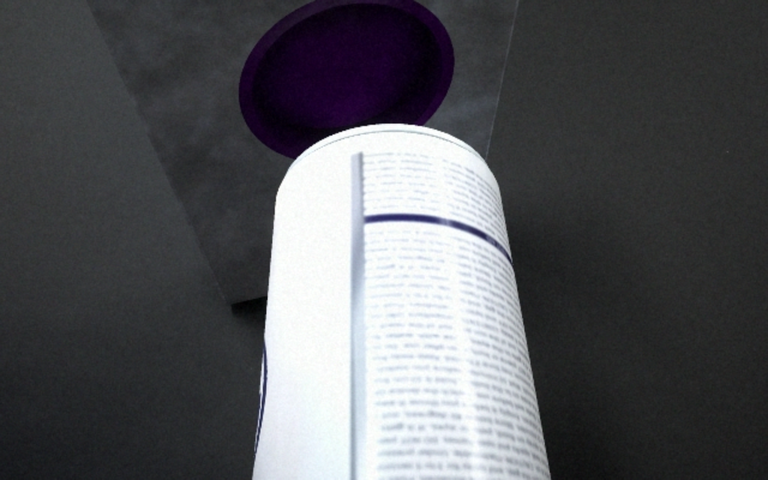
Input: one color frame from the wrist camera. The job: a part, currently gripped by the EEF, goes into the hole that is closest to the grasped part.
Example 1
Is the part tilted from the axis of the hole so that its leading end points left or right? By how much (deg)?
right, 12.7 deg
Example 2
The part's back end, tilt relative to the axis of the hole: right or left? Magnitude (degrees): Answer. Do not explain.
left, 12.7 deg
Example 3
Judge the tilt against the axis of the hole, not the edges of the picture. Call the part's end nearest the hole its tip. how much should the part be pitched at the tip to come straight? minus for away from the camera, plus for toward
+4.5°
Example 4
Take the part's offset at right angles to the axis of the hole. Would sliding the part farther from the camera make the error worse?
No
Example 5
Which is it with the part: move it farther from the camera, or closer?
Move it farther from the camera, 6.5 mm.
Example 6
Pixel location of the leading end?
(387, 198)
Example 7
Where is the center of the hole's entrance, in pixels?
(349, 88)
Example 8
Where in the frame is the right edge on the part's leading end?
(493, 181)
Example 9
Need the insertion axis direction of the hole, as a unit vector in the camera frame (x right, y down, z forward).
[-0.26, -0.81, 0.53]
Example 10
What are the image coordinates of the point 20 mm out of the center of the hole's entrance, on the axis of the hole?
(365, 132)
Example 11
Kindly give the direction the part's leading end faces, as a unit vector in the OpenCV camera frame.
[-0.03, -0.82, 0.58]
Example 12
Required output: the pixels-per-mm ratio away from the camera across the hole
2.3
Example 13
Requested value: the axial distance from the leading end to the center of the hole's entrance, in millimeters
51.0 mm
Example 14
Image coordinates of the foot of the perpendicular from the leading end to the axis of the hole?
(392, 211)
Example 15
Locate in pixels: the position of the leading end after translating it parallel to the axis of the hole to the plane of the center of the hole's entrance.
(344, 74)
